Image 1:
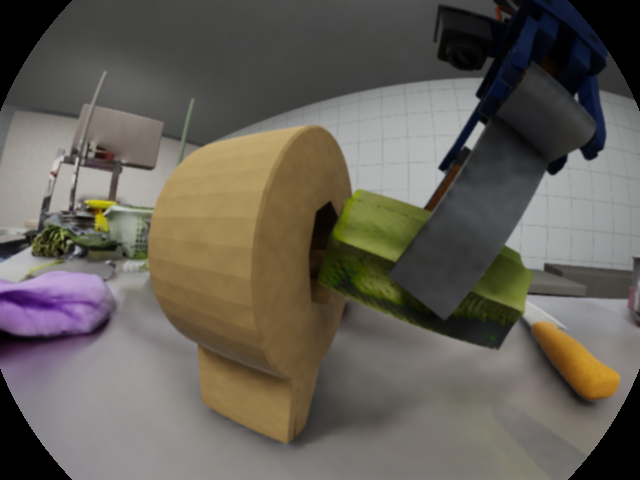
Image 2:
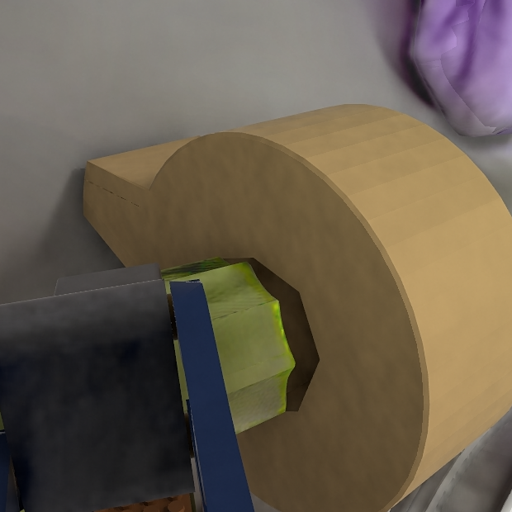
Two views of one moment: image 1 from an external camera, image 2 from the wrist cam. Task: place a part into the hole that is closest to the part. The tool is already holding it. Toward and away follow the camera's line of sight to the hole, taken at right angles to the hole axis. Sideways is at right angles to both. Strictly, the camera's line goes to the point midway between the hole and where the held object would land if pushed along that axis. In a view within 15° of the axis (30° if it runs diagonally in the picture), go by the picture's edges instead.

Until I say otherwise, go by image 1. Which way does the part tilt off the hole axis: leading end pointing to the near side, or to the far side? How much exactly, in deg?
6° to the near side

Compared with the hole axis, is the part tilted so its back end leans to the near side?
No

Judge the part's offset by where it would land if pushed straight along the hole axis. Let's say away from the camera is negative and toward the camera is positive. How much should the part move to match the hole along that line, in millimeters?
-5.7 mm

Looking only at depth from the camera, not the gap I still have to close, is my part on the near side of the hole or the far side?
It's on the near side.

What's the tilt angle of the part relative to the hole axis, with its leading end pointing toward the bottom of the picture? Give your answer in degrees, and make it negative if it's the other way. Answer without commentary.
-16

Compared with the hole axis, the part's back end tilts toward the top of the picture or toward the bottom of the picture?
Down
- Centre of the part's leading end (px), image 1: [338, 238]
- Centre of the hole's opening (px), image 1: [327, 255]
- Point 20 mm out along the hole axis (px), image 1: [377, 259]
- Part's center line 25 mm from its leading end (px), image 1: [402, 262]
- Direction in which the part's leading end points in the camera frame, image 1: [-0.90, -0.35, 0.25]
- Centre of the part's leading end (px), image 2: [255, 329]
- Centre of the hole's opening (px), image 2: [253, 332]
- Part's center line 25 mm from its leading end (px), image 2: [155, 363]
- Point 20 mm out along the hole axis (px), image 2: [189, 362]
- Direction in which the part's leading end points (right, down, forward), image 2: [0.90, -0.23, 0.37]
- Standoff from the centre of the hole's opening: 5.6 mm
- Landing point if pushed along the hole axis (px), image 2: [272, 321]
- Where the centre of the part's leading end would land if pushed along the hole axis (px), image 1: [324, 237]
